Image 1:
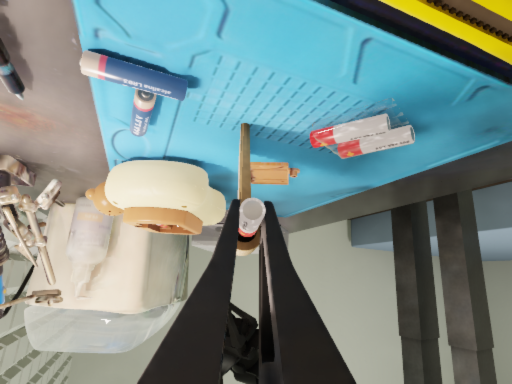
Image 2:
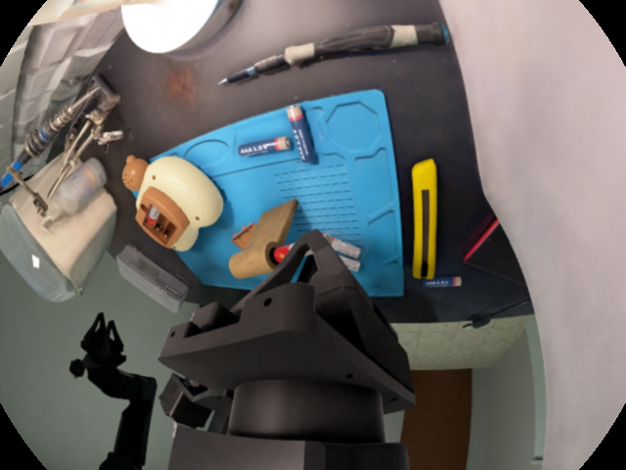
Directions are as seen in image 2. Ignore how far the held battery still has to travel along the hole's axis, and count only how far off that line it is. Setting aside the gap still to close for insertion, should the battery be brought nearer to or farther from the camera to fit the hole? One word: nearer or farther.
nearer
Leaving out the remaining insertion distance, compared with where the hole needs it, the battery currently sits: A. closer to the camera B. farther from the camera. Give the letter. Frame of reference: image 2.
B
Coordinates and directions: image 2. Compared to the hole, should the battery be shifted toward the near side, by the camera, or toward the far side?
Toward the near side, 2 mm.
